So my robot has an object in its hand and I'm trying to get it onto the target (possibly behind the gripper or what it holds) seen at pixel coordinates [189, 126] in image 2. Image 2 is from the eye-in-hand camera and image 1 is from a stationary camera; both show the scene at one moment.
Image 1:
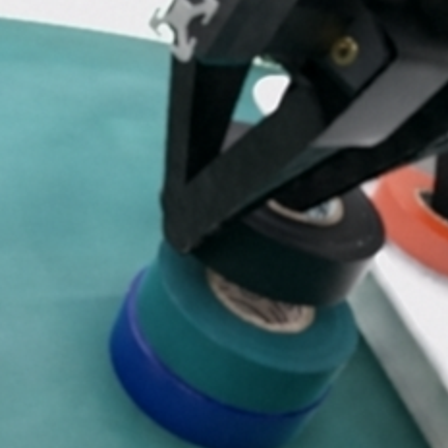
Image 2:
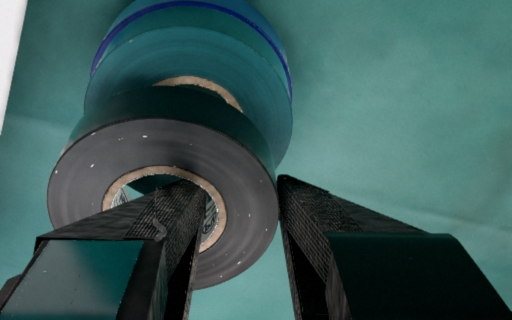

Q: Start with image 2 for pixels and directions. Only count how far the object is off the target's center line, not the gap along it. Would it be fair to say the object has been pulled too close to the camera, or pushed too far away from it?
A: pushed

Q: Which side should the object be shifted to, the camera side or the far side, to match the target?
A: The camera side, 14.5 mm.

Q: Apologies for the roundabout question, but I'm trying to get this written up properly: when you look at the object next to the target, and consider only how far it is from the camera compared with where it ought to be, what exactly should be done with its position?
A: Move it closer to the camera

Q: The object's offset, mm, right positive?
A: -3.1 mm
